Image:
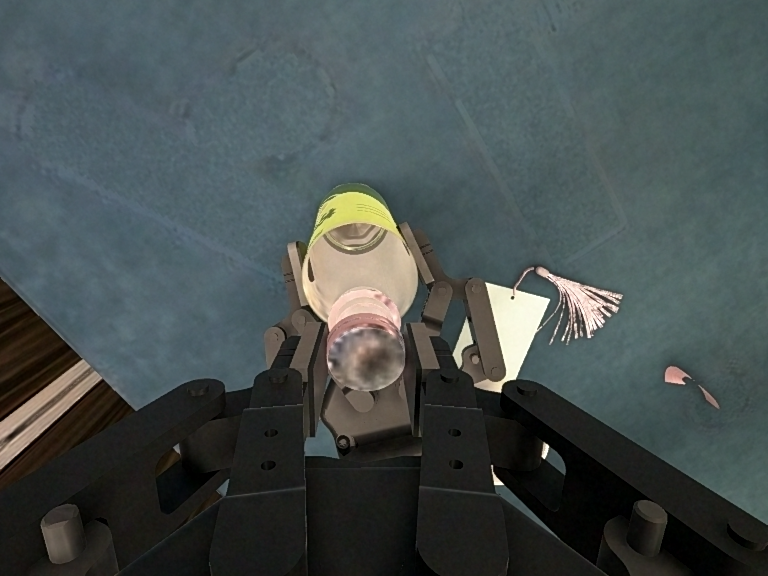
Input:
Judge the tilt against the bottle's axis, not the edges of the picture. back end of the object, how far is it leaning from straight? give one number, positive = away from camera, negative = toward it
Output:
+5.1°
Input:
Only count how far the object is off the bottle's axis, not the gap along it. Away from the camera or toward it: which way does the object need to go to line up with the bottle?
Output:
away
